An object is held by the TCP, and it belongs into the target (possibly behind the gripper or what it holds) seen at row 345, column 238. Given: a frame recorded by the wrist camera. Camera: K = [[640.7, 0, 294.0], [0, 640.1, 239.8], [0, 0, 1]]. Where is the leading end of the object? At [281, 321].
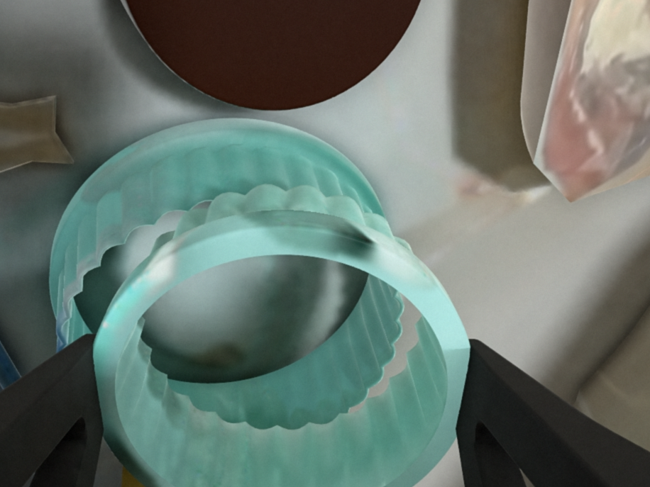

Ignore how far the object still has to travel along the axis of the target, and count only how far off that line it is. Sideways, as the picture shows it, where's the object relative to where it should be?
Too far right
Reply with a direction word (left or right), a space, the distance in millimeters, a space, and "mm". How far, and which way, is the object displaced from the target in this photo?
right 10.4 mm
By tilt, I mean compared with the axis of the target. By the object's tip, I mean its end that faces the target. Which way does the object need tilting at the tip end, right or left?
Left
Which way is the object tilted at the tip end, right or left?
Right
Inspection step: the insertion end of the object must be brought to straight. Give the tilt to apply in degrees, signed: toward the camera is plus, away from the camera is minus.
4°
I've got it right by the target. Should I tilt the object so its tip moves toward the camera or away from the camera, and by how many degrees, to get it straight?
Tip toward the camera, 4°
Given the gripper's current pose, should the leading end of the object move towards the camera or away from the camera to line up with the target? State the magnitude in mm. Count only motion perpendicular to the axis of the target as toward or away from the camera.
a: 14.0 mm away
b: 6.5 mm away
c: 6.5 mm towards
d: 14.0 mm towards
a
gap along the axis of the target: 12.4 mm
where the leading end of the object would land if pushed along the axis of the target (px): [272, 288]
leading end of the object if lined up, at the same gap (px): [243, 380]
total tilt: 9 degrees
